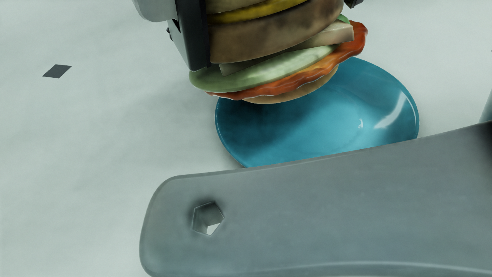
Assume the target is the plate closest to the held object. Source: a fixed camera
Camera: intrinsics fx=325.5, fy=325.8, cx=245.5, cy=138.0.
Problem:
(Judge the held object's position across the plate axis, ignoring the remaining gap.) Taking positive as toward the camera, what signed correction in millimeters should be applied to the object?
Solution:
+3.7 mm

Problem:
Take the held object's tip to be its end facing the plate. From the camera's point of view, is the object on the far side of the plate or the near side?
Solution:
The far side

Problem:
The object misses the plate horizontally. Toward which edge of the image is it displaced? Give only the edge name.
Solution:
left

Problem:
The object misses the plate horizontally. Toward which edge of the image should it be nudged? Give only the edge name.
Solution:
right

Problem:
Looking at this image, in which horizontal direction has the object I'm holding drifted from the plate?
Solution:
To the left.

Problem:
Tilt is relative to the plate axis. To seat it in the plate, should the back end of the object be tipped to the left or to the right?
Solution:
right

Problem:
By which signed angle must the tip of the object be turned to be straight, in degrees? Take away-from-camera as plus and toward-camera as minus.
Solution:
+11°

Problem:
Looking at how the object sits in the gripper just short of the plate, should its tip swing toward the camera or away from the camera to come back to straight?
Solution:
Its tip should swing 11° away from the camera.
